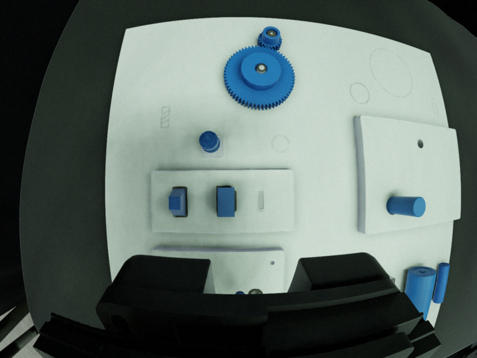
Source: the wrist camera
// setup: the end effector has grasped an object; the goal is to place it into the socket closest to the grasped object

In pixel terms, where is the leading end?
[239, 295]
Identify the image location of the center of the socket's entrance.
[255, 295]
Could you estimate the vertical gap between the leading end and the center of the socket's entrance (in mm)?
14 mm
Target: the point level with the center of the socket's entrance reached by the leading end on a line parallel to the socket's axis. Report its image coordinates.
[239, 288]
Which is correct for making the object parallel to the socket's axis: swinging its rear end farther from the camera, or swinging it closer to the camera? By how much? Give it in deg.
Unclear from this view: somewhere between 31° closer and 24° farther. A closer look or another angle would help.
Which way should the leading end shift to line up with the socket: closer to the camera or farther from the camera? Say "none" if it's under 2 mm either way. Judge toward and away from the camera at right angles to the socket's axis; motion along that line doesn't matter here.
farther
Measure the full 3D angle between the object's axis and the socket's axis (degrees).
12°
